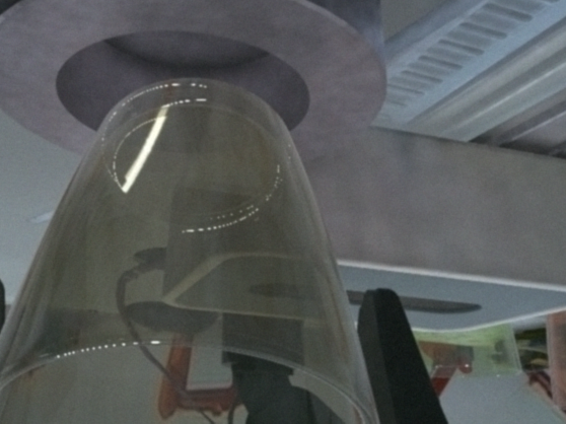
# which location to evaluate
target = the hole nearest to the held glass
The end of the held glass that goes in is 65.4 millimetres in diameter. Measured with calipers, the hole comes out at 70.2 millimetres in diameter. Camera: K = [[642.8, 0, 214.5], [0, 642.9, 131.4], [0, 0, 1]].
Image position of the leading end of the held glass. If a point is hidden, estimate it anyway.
(194, 155)

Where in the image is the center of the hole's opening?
(183, 102)

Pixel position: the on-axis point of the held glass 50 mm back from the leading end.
(184, 310)

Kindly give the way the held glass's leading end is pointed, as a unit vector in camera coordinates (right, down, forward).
[0.02, -0.65, 0.76]

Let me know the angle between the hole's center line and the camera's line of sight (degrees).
62.0°

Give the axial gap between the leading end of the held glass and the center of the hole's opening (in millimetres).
13.9 mm

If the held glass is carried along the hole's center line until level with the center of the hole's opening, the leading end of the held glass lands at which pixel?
(197, 110)

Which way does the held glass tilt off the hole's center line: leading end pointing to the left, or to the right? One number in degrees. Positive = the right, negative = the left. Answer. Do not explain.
0.6

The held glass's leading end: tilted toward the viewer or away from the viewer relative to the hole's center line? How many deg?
away, 23.9°

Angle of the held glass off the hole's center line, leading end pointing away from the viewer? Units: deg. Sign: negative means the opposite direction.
23.9

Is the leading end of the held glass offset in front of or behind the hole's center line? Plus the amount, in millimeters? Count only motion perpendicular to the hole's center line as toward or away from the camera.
behind, 4.3 mm

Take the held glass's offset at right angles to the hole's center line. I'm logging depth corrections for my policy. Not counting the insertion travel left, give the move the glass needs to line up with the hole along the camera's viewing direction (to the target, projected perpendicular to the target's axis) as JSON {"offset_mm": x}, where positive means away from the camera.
{"offset_mm": -4.3}
